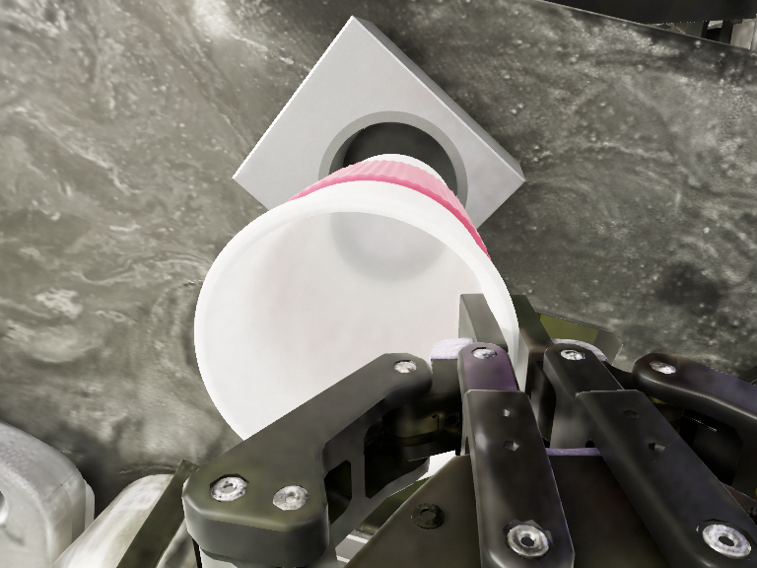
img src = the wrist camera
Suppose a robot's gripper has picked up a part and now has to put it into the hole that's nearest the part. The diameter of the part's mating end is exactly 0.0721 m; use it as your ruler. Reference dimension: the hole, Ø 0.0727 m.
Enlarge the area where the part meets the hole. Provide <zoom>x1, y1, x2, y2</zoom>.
<zoom>160, 60, 600, 500</zoom>
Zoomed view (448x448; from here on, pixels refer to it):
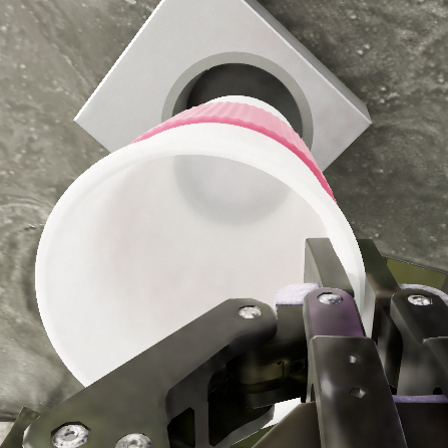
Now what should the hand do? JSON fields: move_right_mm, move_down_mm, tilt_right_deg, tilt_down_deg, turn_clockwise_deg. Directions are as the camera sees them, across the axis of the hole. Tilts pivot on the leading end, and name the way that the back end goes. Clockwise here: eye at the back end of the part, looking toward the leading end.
{"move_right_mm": -2.4, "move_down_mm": -12.4, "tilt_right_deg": -5, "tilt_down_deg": 1, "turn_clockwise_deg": 0}
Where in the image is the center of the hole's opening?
x=235, y=132
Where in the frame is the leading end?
x=236, y=160
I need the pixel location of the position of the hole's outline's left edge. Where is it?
x=170, y=129
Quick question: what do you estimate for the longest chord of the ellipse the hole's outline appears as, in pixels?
134
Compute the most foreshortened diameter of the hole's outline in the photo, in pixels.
130
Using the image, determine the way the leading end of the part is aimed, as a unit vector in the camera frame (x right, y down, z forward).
[0.09, -0.35, 0.93]
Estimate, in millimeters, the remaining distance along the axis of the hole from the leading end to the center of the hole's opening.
Hard to tell from nearly end-on: probably 2 to 34 mm. A look from the side would settle it.
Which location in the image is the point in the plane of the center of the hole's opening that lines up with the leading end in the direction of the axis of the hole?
x=239, y=154
